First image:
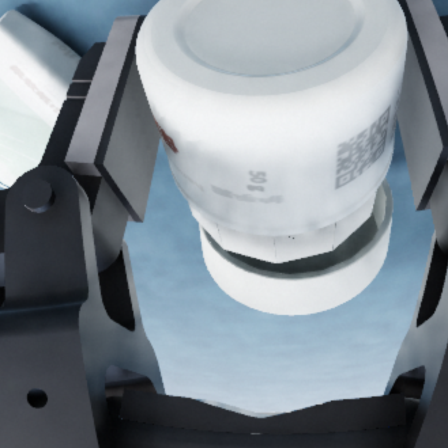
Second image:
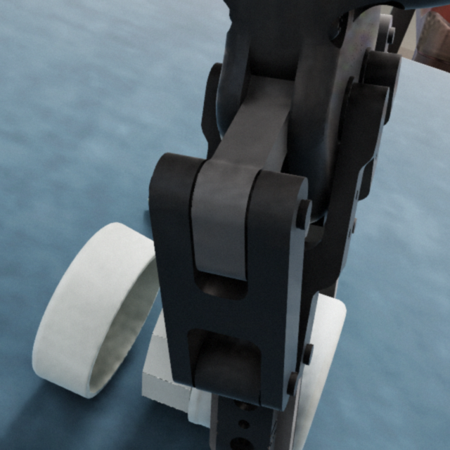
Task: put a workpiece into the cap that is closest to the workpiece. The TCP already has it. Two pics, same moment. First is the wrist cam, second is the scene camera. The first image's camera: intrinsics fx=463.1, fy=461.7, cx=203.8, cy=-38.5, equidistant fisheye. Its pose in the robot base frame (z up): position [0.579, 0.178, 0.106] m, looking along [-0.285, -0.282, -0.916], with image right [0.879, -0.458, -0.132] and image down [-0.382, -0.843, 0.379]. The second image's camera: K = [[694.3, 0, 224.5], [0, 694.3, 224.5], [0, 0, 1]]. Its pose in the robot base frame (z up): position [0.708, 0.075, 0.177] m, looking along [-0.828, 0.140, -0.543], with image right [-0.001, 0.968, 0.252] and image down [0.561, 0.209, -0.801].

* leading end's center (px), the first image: (283, 178)
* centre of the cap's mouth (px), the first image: (295, 199)
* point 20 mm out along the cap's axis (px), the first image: (294, 146)
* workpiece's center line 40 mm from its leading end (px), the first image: (272, 52)
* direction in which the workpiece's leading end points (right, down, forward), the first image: [0.16, 0.88, 0.44]
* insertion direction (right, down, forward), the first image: [0.12, 0.94, 0.32]
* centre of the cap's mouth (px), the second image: (129, 322)
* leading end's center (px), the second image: (173, 326)
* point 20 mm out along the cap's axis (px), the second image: (186, 351)
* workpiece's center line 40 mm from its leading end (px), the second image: (295, 370)
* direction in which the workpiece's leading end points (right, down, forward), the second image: [-0.93, -0.31, 0.18]
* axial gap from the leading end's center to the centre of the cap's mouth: 12.9 mm
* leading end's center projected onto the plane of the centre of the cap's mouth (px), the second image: (136, 308)
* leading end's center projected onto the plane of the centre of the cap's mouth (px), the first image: (284, 211)

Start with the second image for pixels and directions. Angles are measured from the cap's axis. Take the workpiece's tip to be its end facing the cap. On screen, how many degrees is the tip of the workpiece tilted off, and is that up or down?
7°, down

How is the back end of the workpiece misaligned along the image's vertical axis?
Tilted up

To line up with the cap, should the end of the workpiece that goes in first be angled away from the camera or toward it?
toward

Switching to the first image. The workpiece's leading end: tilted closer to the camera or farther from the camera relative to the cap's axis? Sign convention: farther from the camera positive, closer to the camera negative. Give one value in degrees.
+8

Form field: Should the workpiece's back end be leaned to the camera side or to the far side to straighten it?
The back end should be leaned 8° to the far side.
